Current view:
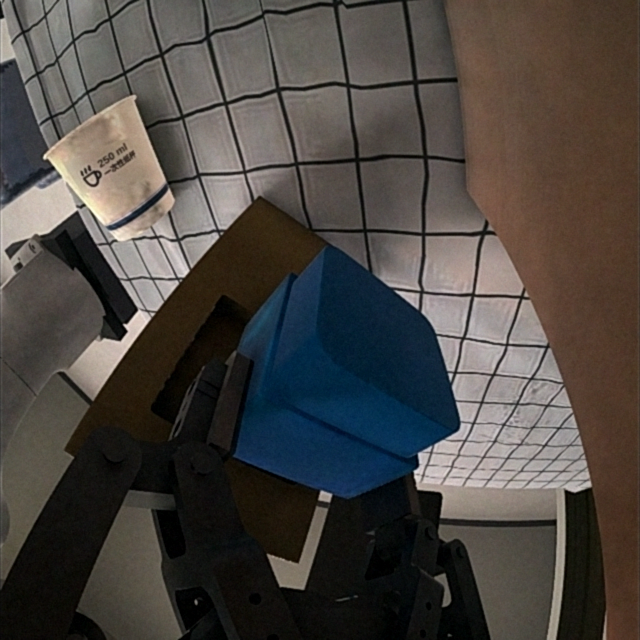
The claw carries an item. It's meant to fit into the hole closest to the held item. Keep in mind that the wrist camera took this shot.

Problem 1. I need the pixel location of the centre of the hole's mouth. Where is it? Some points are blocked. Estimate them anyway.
(254, 385)
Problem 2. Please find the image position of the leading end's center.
(293, 409)
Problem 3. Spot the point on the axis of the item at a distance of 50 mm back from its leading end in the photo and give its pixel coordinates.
(378, 343)
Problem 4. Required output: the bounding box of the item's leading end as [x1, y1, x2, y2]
[205, 324, 350, 499]
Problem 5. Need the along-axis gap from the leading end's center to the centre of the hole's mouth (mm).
10.3 mm
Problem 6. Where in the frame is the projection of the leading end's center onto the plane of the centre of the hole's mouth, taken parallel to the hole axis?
(283, 416)
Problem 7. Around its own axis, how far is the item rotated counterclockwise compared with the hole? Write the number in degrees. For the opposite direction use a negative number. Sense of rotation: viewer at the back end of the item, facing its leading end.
5
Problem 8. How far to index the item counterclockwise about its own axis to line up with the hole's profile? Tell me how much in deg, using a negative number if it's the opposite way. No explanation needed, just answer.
-5
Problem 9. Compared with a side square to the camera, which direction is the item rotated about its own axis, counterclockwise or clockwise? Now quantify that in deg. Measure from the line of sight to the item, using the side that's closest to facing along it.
Counterclockwise, 35°
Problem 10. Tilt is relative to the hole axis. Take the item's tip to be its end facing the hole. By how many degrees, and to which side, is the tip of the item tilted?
7° to the left
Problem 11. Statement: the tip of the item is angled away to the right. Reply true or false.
false
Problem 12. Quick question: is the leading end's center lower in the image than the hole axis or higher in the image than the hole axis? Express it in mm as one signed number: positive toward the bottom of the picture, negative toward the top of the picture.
11.6
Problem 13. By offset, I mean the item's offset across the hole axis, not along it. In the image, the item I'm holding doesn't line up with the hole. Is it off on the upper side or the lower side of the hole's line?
lower
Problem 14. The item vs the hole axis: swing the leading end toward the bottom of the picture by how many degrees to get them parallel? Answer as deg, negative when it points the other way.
-12
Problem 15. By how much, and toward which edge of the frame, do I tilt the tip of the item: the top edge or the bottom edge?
12° toward the top edge
